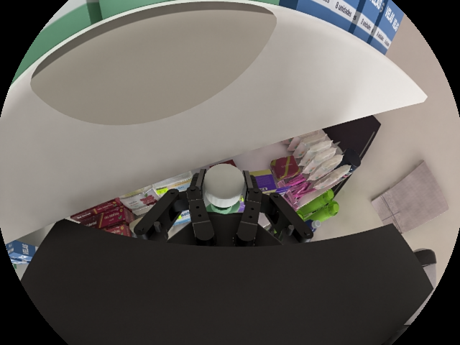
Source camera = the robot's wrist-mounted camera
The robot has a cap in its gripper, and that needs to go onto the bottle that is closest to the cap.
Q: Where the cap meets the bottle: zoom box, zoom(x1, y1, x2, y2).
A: zoom(180, 150, 280, 250)
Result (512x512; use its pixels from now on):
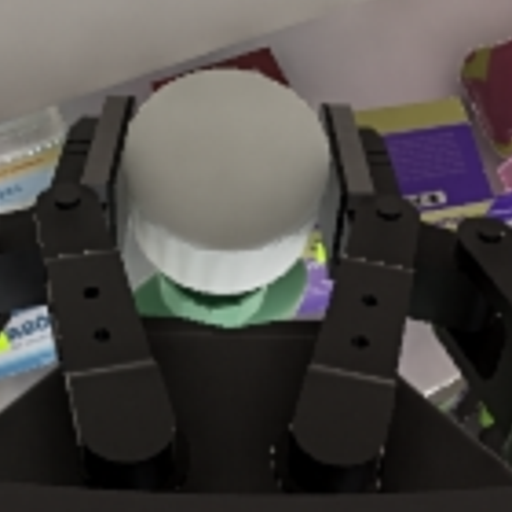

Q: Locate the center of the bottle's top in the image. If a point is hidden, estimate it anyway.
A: (215, 253)

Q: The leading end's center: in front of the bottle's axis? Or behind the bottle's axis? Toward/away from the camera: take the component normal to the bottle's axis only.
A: In front

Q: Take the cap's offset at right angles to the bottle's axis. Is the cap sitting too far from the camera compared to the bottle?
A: No

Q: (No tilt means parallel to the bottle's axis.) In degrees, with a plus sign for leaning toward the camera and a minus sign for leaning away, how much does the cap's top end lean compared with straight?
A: +4°

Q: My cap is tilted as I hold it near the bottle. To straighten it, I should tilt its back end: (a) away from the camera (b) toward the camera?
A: a

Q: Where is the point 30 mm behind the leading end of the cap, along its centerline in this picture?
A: (228, 161)

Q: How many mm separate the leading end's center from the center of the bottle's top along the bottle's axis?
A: Unclear at this size: roughly 52 to 79 mm. A closer look would help.

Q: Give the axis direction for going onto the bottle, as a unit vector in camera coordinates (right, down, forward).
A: [-0.08, 0.48, 0.87]

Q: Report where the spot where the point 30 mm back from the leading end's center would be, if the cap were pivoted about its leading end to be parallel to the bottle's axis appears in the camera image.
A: (228, 152)

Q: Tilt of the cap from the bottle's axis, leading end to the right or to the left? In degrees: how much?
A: 0 degrees

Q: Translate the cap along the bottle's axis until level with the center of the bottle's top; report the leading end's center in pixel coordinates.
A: (214, 291)

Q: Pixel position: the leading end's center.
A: (222, 208)

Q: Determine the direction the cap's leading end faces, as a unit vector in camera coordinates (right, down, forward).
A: [-0.08, 0.42, 0.90]
